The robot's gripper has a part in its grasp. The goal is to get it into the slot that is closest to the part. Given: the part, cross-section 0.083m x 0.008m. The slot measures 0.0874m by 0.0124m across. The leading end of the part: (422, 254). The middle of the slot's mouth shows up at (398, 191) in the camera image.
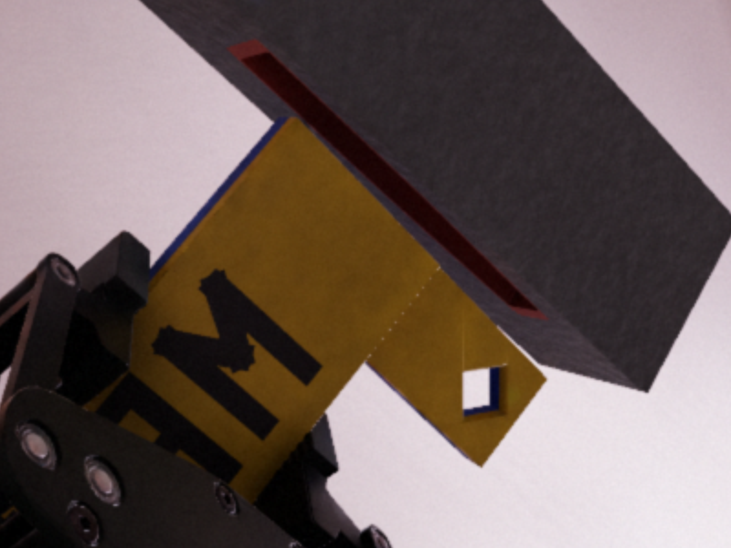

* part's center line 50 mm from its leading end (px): (267, 450)
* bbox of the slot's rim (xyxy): [240, 54, 536, 308]
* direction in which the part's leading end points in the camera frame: [0.64, -0.75, 0.15]
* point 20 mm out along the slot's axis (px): (349, 268)
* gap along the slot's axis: 10.2 mm
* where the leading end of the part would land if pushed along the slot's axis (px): (447, 214)

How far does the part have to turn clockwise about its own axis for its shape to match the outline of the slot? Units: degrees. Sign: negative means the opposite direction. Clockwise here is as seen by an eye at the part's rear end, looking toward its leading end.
0

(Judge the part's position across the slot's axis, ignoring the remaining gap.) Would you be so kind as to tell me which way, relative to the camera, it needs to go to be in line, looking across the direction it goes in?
Away from the camera

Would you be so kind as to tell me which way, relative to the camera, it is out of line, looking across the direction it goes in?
Toward the camera

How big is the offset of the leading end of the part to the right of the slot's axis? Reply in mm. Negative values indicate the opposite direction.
11.0

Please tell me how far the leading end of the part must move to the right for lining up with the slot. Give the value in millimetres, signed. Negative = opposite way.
-11.0

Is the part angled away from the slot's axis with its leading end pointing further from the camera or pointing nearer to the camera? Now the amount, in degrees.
nearer, 3°

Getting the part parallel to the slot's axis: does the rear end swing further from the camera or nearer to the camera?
nearer
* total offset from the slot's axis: 11.4 mm
